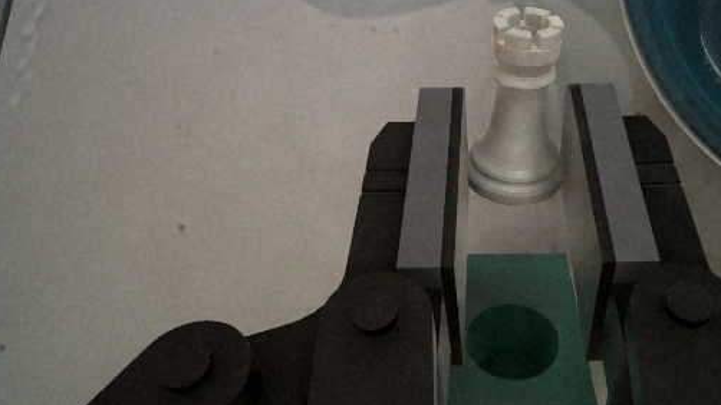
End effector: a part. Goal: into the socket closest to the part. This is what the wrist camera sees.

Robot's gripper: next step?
Shift the part 2.7 mm right and 7.3 mm toward the camera. Then guide it straight in.
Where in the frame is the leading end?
(512, 176)
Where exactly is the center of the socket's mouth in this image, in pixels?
(512, 339)
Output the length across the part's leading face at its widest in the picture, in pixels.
99 px
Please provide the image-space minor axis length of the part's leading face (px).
60 px
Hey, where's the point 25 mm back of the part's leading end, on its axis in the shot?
(526, 44)
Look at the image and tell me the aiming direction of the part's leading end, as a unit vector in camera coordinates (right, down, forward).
[-0.06, 0.78, 0.63]
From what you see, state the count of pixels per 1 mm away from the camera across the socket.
4.0
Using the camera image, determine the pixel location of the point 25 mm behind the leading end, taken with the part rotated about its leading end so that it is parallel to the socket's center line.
(523, 44)
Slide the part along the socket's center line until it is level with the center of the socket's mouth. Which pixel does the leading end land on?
(501, 310)
